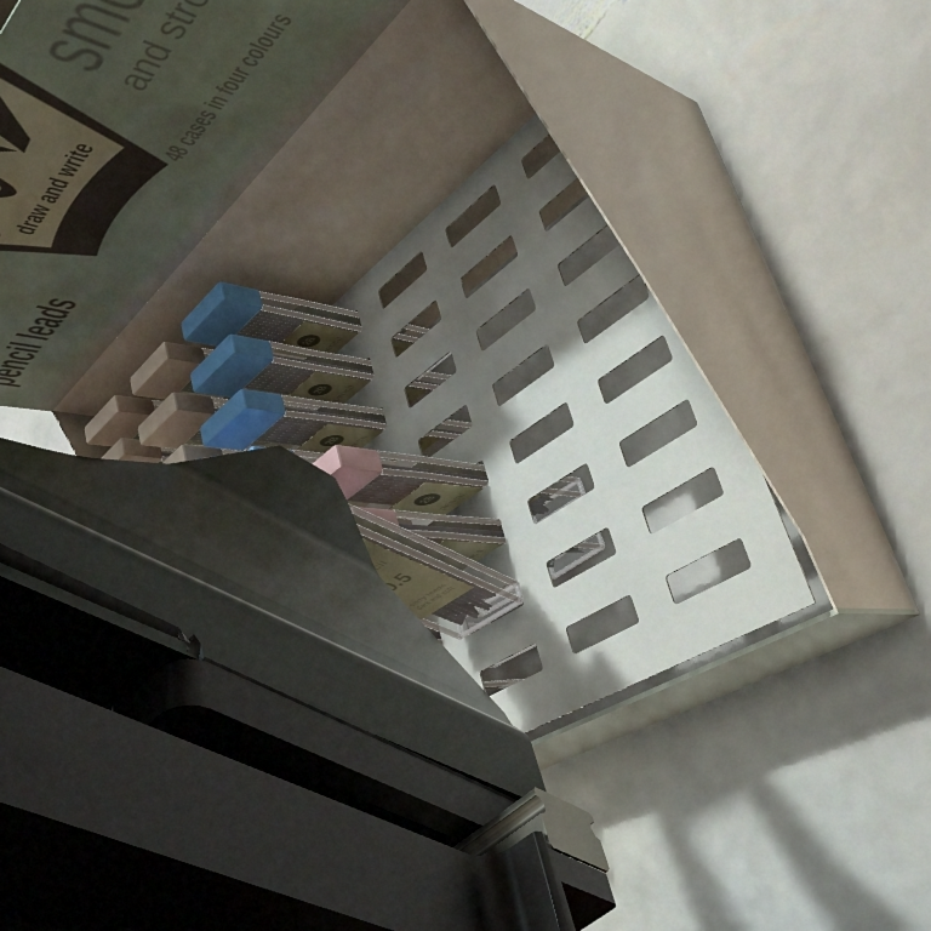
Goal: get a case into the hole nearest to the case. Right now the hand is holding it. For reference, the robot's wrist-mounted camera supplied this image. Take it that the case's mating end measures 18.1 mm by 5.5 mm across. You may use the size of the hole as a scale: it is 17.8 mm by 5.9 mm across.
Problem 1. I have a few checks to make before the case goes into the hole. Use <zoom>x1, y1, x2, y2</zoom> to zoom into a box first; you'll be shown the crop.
<zoom>280, 480, 600, 800</zoom>
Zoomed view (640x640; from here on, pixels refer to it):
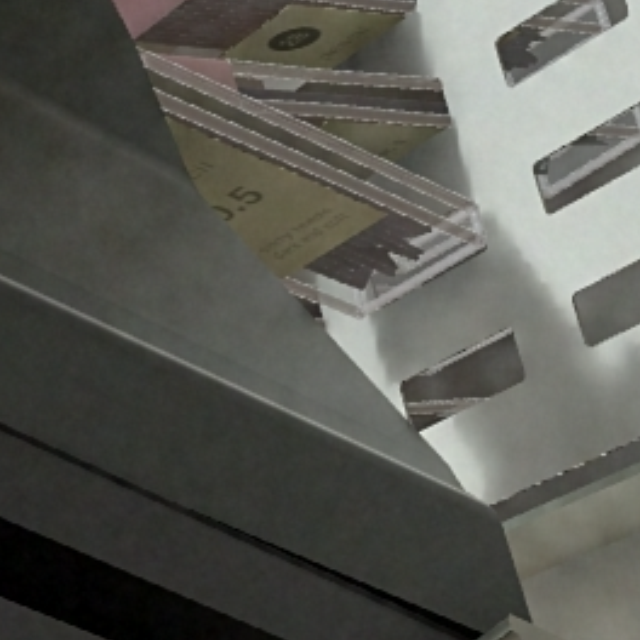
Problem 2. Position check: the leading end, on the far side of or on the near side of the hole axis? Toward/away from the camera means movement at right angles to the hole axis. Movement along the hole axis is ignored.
near side
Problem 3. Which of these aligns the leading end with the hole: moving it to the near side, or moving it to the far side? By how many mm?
2 mm to the far side
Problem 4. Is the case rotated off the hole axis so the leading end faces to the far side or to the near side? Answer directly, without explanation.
far side
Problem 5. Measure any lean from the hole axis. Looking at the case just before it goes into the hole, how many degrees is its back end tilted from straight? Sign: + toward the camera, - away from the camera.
+4°
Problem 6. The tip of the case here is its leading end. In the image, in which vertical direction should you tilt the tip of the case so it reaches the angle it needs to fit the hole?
Up
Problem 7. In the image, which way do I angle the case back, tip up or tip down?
Tip up
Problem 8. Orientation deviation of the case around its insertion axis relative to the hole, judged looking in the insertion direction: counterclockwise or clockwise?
counterclockwise
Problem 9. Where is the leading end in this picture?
(419, 262)
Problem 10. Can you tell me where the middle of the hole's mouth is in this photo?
(425, 254)
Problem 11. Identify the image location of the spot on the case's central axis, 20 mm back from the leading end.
(292, 209)
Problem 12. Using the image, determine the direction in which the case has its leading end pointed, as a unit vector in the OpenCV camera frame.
[0.64, 0.35, 0.68]
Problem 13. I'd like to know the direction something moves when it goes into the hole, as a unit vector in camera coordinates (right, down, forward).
[0.72, 0.10, 0.69]
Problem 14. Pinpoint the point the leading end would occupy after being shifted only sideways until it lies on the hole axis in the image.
(404, 254)
